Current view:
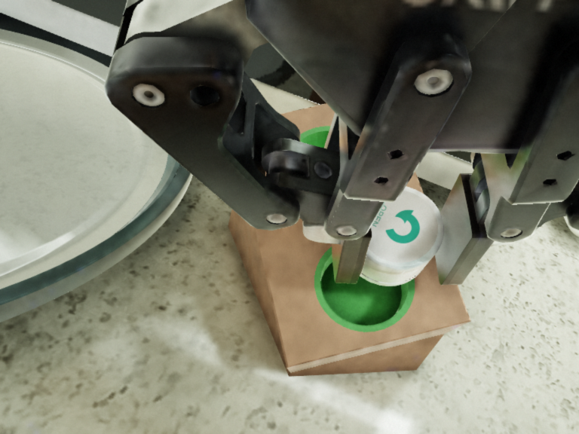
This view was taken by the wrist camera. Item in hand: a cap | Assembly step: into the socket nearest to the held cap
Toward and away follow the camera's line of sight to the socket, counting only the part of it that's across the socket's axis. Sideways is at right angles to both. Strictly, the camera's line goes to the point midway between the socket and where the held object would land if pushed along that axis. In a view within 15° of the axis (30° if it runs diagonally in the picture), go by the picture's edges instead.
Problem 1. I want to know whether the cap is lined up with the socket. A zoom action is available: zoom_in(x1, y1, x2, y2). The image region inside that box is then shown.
zoom_in(270, 140, 530, 400)
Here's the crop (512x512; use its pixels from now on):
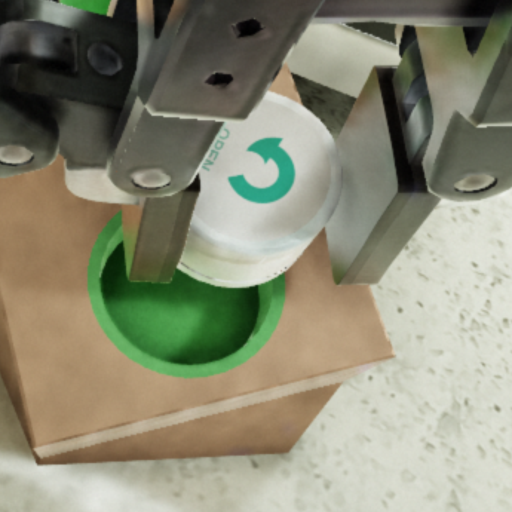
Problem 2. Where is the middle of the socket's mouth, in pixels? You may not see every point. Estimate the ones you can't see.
(185, 280)
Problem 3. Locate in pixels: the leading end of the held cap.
(228, 208)
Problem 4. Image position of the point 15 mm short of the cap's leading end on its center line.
(242, 182)
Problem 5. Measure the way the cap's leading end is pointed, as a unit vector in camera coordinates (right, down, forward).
[0.02, 0.36, 0.93]
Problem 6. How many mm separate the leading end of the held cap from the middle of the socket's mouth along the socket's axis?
Hard to tell from nearly end-on: probably 0 to 11 mm. A look from the side would help.
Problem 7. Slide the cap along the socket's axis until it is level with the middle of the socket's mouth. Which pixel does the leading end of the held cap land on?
(223, 218)
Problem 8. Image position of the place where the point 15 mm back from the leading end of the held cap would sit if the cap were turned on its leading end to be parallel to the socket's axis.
(241, 182)
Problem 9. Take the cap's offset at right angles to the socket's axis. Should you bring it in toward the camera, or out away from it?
In toward the camera
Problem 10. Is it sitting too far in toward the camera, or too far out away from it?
Too far out away from it
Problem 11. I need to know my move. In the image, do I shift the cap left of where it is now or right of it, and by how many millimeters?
Left of it, 1 mm
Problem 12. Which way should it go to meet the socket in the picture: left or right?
Left
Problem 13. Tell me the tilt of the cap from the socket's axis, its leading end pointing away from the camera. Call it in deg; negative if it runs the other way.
-1
